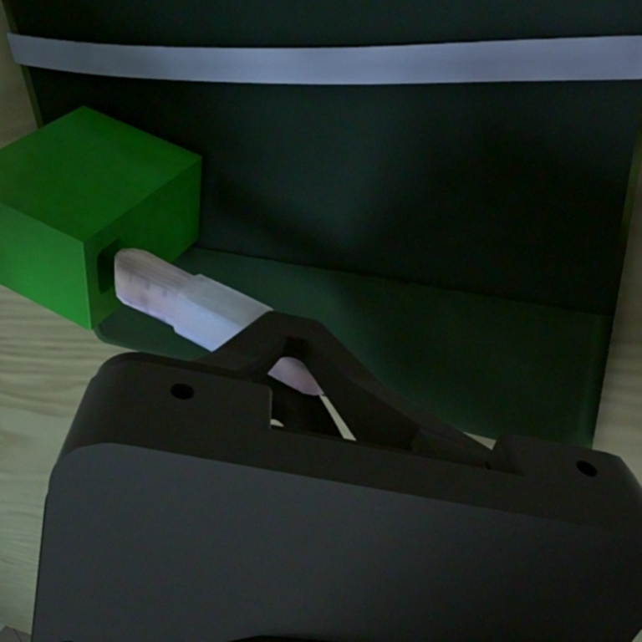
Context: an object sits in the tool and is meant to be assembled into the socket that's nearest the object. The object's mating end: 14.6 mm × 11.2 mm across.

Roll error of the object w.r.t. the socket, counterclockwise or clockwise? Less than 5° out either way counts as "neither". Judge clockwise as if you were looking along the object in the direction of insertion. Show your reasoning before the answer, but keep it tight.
Across its leading end, its midline runs from [110, 276] to [127, 262]
Matched to the socket, that would run from [110, 277] to [127, 262]
So it's rolled about 1° clockwise
Answer: neither

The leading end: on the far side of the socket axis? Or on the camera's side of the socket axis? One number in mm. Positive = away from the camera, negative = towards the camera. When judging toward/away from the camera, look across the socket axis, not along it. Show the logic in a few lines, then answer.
Leading end at [119, 269], socket at [112, 265]
Gap along the axis ≈ 6.5 mm
Pushed straight in, it lands at [99, 259]
Its miss has a component of 13.7 px towards the camera
Scale that way ≈ 1.96 px/mm
Offset = 13.7 / 1.96 = 7.0 mm
Answer: -7.0

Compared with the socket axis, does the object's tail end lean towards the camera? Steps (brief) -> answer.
If it were straight, the object would be seen about 60° from end-on
It's seen about 63° from end-on
Its tail end leans 63 - 60 = 3° away from the camera, so its leading end points towards the camera
Answer: No

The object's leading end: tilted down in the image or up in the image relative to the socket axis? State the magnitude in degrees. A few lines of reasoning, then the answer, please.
Leading end at [119, 269]
30 mm back along its center line: [216, 317]
If it were straight, that would be at [215, 316]
The difference has a component of 0.2 px down in the image
At about 3.91 px/mm, that's 0.2 / 3.91 = 0.1 mm
Its tail end leans asin(0.1 / 30) = 0° that way
Answer: 0°

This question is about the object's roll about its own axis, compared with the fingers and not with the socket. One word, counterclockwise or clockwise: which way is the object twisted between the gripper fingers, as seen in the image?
counterclockwise

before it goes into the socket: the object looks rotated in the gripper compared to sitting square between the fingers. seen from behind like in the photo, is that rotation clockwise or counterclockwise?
counterclockwise
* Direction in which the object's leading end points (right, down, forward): [-0.89, -0.42, 0.19]
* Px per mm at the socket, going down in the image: 3.6
